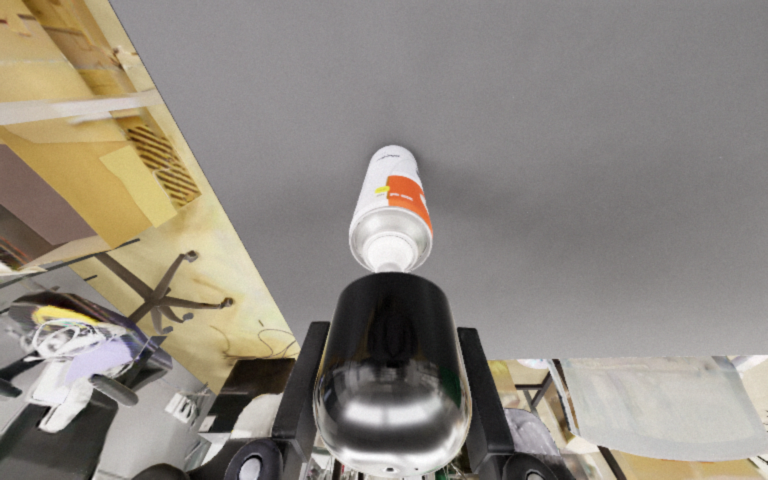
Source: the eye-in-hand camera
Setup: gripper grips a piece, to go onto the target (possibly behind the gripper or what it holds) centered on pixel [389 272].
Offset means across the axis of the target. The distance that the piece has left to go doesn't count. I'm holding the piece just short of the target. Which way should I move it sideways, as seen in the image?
Left.
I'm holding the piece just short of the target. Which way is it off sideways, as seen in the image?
Right.
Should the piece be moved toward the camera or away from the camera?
toward the camera
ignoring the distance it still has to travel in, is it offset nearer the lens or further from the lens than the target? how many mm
further from the lens, 6 mm
